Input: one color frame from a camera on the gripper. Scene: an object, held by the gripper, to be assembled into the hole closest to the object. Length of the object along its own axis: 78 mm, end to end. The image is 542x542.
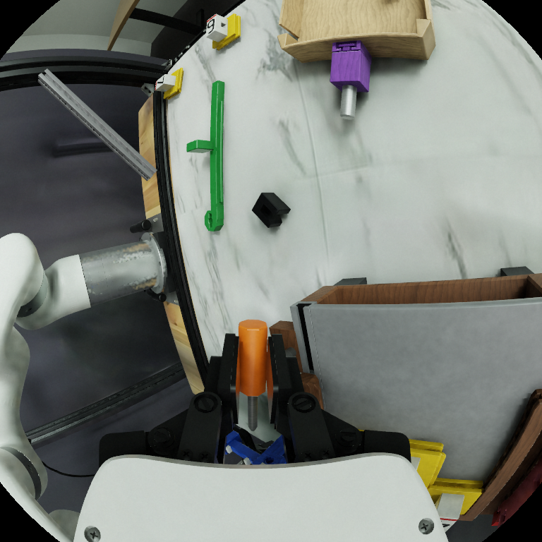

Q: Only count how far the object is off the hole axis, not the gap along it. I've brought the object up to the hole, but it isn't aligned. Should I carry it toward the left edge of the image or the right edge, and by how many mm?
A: The right edge, 3.2 mm

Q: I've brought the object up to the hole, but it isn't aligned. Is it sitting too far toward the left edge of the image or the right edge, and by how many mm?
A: The left edge, 3.2 mm

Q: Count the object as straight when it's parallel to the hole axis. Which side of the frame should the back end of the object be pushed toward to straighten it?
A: Left

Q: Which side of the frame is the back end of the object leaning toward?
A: Right
